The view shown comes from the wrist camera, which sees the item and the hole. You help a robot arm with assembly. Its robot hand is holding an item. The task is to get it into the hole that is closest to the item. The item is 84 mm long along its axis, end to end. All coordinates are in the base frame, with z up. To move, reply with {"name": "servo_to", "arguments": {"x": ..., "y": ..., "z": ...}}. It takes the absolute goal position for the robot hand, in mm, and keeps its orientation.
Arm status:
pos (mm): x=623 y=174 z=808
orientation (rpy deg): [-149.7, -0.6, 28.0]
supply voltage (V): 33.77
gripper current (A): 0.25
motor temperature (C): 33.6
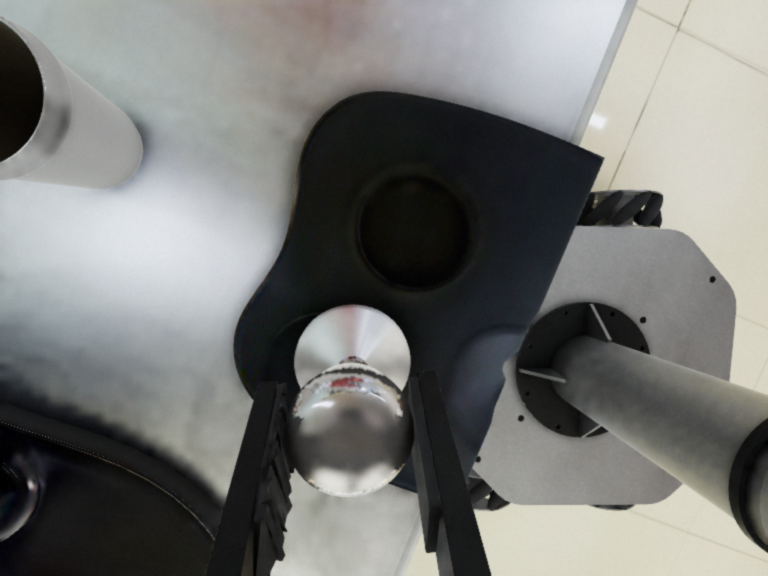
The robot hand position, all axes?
x=623 y=174 z=808
